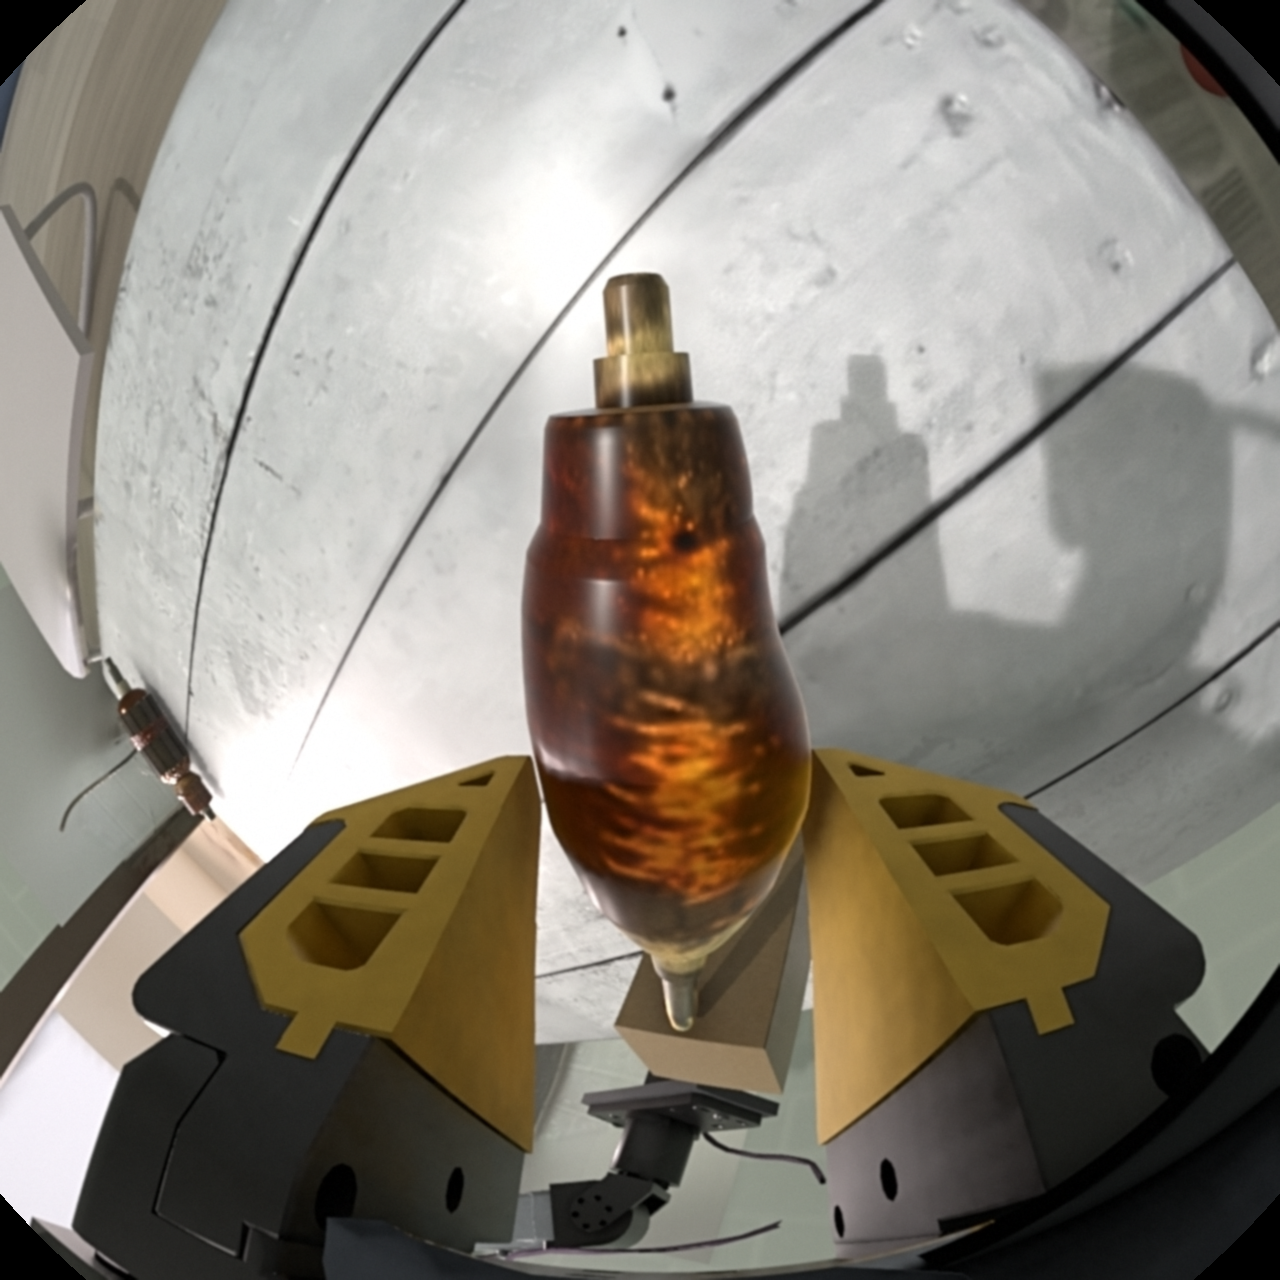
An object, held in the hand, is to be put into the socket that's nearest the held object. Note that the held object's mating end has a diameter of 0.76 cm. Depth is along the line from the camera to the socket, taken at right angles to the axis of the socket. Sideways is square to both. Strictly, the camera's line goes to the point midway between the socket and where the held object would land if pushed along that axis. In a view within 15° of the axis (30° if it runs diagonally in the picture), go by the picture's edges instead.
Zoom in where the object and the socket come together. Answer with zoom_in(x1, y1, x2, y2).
zoom_in(620, 950, 750, 1080)
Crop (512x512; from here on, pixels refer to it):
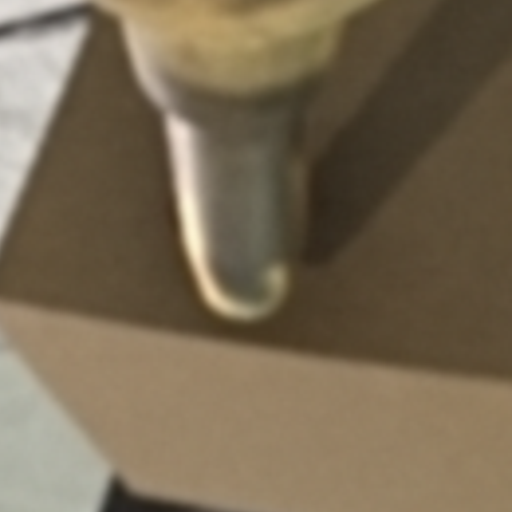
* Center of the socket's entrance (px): (239, 201)
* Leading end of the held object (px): (248, 285)
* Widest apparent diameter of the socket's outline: 139 px
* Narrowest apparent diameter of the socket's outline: 112 px
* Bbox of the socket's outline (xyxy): [172, 143, 307, 260]
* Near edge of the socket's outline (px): (268, 250)
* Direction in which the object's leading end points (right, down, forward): [0.09, 0.90, 0.43]
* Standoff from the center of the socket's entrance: 1.3 mm
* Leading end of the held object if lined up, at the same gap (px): (234, 192)
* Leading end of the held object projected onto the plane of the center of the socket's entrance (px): (253, 293)
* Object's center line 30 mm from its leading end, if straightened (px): (114, 60)
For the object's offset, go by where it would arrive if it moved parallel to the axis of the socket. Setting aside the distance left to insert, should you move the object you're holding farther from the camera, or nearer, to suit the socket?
Farther
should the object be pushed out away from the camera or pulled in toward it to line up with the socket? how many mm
pushed out away from the camera, 7.0 mm
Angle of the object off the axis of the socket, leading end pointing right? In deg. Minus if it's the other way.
-11.1
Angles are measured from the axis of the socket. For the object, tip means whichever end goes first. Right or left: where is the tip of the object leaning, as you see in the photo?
left
